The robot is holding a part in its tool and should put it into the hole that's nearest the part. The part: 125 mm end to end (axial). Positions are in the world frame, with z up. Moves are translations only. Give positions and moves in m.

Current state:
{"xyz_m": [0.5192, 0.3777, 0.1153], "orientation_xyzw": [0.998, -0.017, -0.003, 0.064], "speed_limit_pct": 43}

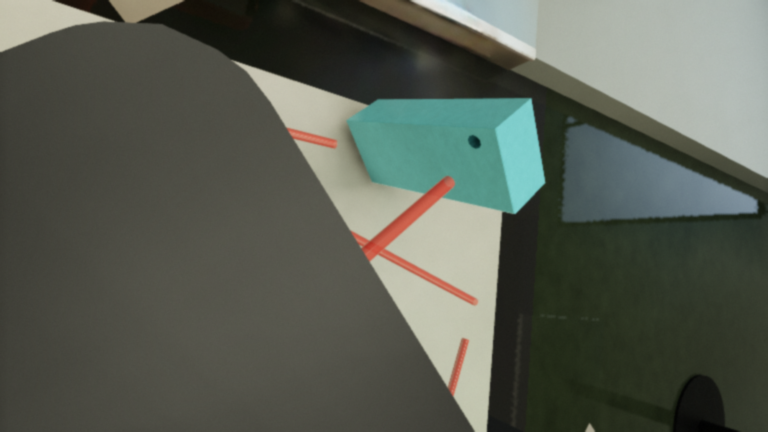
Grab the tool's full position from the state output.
[0.5192, 0.3777, 0.1153]
